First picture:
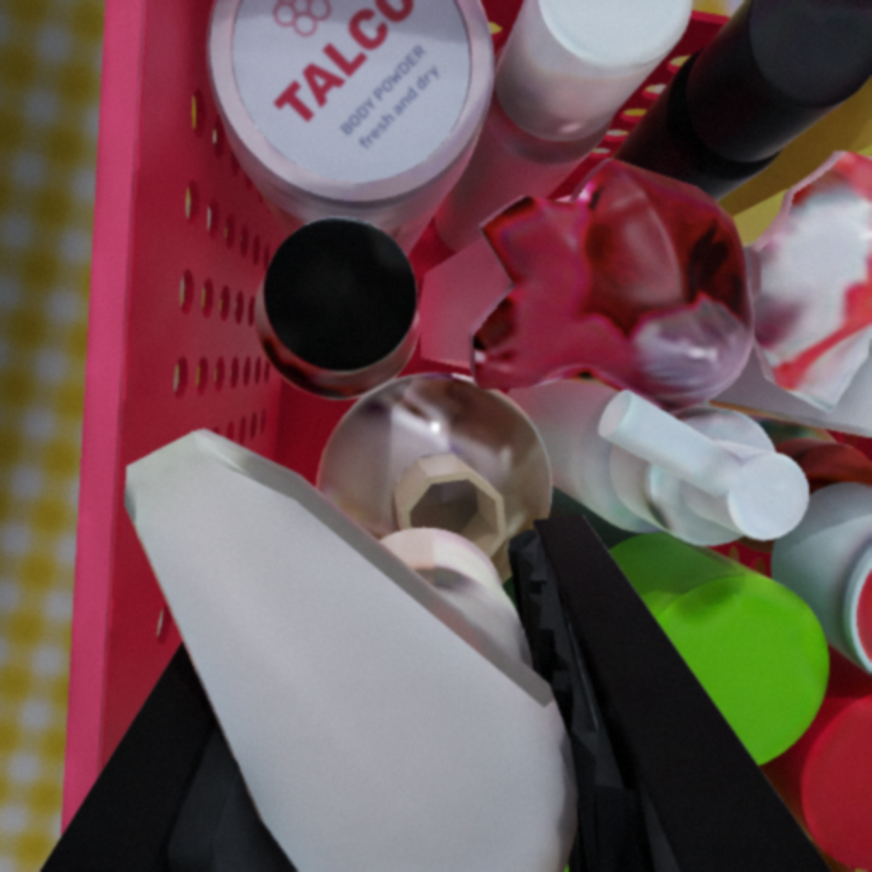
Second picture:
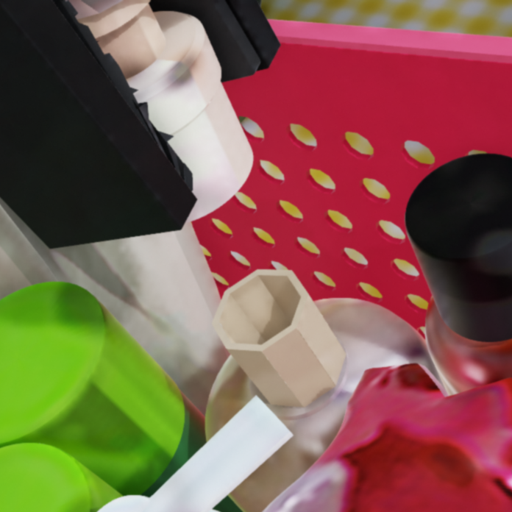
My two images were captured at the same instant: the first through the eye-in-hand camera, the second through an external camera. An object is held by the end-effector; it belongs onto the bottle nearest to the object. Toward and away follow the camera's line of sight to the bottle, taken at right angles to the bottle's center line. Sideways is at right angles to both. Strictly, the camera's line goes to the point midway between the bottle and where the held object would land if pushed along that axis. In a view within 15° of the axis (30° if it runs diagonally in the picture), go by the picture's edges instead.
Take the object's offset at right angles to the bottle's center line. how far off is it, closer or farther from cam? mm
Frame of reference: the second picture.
farther, 10 mm
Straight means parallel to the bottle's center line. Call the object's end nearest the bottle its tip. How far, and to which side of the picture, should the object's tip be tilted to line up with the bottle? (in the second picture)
3° to the right
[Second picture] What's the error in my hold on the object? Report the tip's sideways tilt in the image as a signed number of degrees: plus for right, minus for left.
-3°
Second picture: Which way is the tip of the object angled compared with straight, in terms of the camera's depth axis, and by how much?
Toward the camera, 4°
